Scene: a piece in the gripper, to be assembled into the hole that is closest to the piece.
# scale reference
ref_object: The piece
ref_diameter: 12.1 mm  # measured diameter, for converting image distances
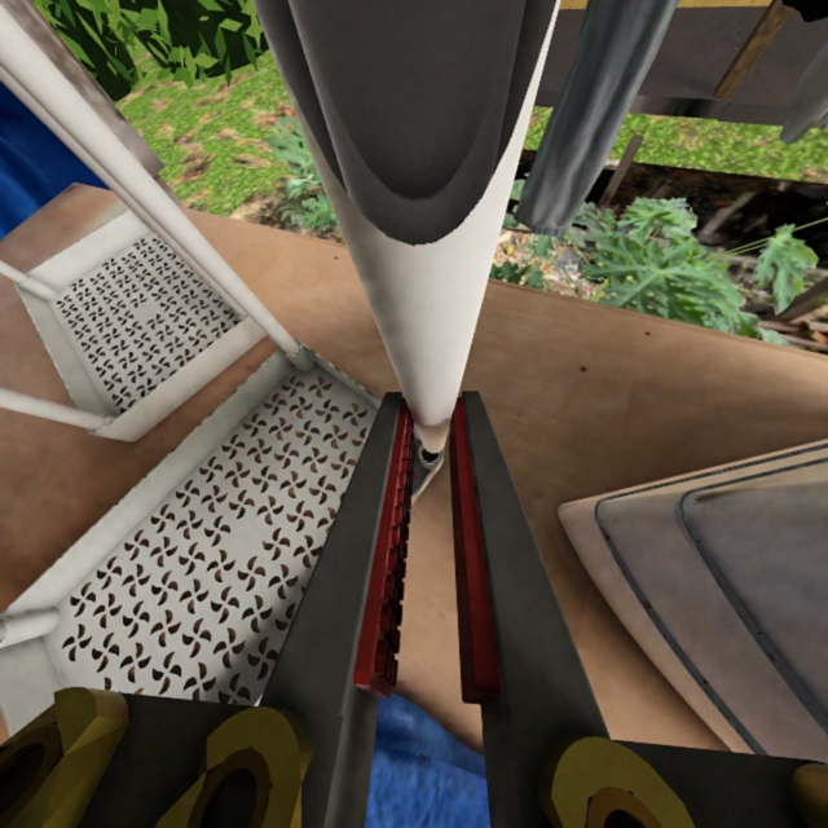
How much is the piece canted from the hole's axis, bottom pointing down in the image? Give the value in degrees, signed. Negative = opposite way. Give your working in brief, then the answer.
Bottom at x=433, y=442
50 mm back along its center line: x=432, y=424
If it were straight, that would be at x=429, y=409
The difference has a component of 14.6 px down in the image
At about 2.53 px/mm, that's 14.6 / 2.53 = 5.8 mm
Its back end leans asin(5.8 / 50) = 7° that way, so its bottom points up in the image
Answer: -7
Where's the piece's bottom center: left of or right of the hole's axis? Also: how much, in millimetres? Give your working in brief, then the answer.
Bottom at x=433, y=442, hole at x=429, y=452
Gap along the axis ≈ 34.2 mm
Pushed straight in, it lands at x=435, y=454
Its miss has a component of 5.9 px right
Scale that way ≈ 1.47 px/mm
Offset = 5.9 / 1.47 = 4.0 mm
Answer: Right, 4.0 mm
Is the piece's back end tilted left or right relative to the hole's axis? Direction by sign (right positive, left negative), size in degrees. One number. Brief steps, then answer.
Bottom at x=433, y=442
50 mm back along its center line: x=432, y=424
If it were straight, that would be at x=429, y=409
The difference has a component of 2.9 px right
At about 2.7 px/mm, that's 2.9 / 2.7 = 1.1 mm
Its back end leans asin(1.1 / 50) = 1° that way, so its bottom points left
Answer: 1
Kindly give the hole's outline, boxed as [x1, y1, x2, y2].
[420, 443, 438, 461]
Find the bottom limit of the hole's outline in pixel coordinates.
x=429, y=461
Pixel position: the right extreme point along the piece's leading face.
x=444, y=442
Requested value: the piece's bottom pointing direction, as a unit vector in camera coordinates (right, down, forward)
[0.08, 0.24, 0.97]
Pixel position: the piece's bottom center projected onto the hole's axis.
x=426, y=439
